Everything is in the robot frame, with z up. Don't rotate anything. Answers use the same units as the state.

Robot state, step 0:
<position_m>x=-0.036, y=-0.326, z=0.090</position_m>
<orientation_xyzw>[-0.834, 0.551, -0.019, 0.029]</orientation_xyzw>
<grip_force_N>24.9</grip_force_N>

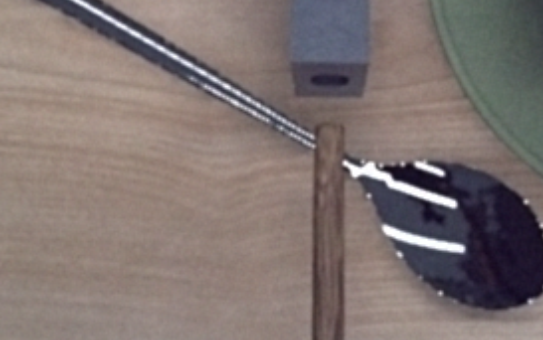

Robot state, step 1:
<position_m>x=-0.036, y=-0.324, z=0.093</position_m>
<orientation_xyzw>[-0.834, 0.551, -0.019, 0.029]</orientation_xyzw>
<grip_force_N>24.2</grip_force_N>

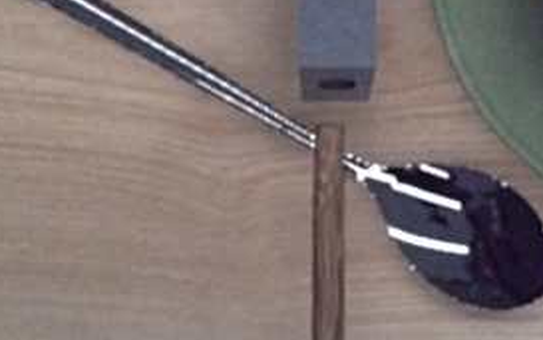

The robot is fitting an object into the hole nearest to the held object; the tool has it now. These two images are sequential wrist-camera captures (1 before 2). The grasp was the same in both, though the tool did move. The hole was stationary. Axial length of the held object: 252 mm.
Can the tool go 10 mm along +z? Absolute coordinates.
x=-0.036, y=-0.324, z=0.103
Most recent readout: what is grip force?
24.2 N
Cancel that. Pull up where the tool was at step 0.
x=-0.036, y=-0.326, z=0.090
